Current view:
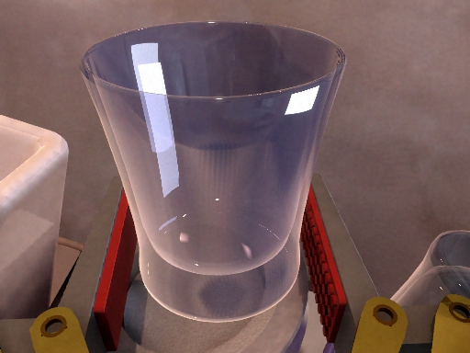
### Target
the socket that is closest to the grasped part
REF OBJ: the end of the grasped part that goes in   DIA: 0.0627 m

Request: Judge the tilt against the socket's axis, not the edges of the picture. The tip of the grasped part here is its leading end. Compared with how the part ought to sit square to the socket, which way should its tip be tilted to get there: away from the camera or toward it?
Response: Away from the camera

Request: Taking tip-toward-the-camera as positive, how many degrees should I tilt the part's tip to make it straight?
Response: -6.2 degrees

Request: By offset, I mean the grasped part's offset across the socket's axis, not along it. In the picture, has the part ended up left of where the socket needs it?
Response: No

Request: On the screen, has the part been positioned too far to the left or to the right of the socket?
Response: It has been positioned too far to the right.

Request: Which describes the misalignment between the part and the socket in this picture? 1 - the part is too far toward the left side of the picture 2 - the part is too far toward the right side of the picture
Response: 2

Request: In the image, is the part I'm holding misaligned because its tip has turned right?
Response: No

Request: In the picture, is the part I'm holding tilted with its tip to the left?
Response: Yes
